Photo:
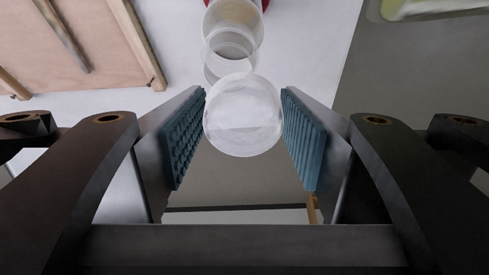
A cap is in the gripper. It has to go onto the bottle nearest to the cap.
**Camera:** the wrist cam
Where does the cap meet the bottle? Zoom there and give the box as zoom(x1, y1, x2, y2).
zoom(160, 20, 300, 160)
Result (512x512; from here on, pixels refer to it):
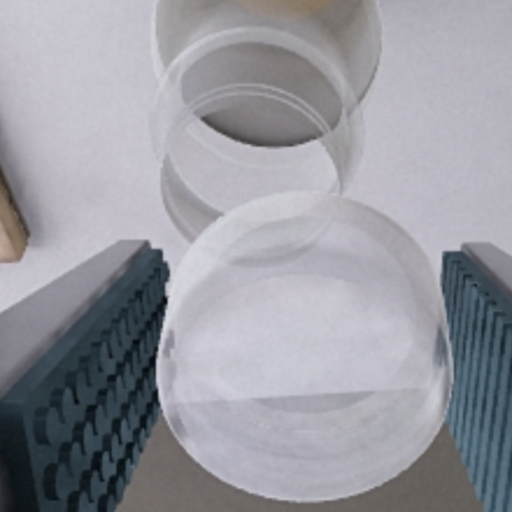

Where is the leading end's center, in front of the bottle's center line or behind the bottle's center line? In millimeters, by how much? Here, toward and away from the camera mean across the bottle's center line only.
behind, 2.5 mm

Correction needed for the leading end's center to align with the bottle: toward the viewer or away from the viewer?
toward

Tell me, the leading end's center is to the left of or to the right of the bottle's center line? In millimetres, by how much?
right, 10.8 mm

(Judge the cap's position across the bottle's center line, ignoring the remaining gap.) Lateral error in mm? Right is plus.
10.8 mm

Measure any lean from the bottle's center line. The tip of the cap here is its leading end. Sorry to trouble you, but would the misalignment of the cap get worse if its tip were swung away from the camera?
Yes

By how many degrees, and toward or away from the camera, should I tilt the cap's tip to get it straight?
14 degrees, toward the camera.

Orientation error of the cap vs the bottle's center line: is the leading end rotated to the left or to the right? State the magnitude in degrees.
right, 1 degree
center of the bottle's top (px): (252, 186)
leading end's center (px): (306, 324)
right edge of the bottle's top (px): (344, 194)
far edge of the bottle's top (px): (249, 261)
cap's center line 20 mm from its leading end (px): (304, 395)
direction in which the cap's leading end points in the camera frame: [0.01, -0.59, 0.80]
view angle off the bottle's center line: 32 degrees
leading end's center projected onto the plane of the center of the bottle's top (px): (309, 203)
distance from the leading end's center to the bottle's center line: 11.0 mm
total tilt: 14 degrees
